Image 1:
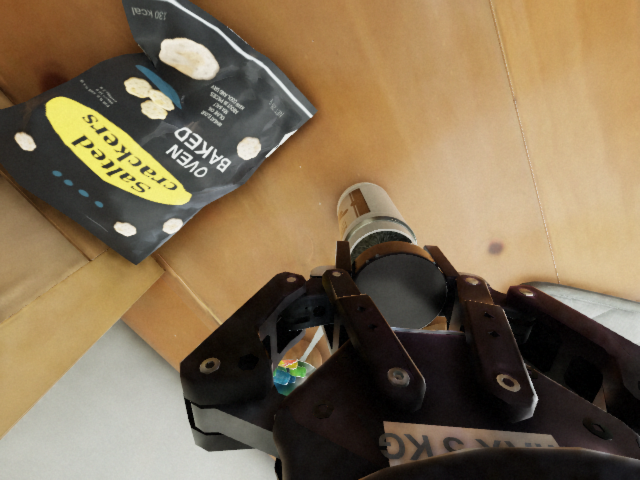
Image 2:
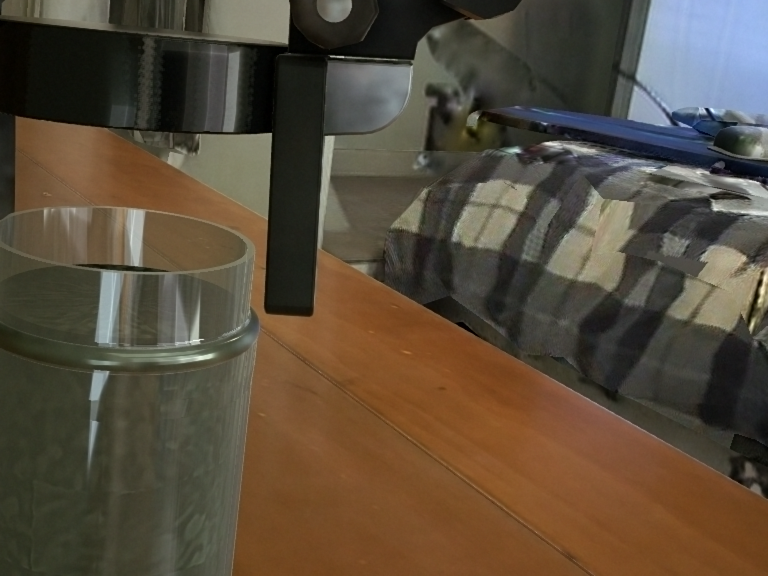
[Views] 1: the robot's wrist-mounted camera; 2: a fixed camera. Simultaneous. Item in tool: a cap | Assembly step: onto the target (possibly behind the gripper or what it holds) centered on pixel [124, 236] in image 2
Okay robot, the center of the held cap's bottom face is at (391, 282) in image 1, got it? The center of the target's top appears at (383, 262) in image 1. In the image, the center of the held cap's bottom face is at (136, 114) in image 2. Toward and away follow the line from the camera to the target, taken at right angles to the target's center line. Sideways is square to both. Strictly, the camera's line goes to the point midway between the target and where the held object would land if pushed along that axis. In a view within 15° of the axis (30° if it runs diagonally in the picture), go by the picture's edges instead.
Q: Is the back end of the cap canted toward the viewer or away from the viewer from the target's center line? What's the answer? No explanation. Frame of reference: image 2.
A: Away

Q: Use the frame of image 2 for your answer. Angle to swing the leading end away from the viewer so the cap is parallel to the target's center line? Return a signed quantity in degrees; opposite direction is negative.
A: 3

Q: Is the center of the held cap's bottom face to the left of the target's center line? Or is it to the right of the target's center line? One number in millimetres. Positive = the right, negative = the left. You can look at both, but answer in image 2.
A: 0.5

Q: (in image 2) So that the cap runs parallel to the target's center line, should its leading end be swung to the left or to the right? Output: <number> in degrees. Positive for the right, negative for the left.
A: -1

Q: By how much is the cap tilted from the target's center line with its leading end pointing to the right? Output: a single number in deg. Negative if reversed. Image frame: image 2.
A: 1

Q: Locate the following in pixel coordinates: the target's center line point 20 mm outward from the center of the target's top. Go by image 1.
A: (391, 283)

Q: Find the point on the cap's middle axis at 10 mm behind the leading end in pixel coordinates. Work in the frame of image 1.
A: (396, 294)

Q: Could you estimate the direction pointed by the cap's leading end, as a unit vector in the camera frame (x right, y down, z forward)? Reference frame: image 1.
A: [0.04, -0.39, 0.92]

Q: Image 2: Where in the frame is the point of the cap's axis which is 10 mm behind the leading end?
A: (139, 46)

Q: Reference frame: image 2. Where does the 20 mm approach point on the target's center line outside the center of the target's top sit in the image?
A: (133, 106)

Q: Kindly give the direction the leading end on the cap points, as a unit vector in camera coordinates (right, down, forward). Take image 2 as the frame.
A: [-0.10, 0.97, 0.22]

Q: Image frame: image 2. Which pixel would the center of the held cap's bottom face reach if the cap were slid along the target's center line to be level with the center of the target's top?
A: (128, 238)

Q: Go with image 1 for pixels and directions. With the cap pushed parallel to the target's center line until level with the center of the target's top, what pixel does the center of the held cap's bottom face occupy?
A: (384, 263)
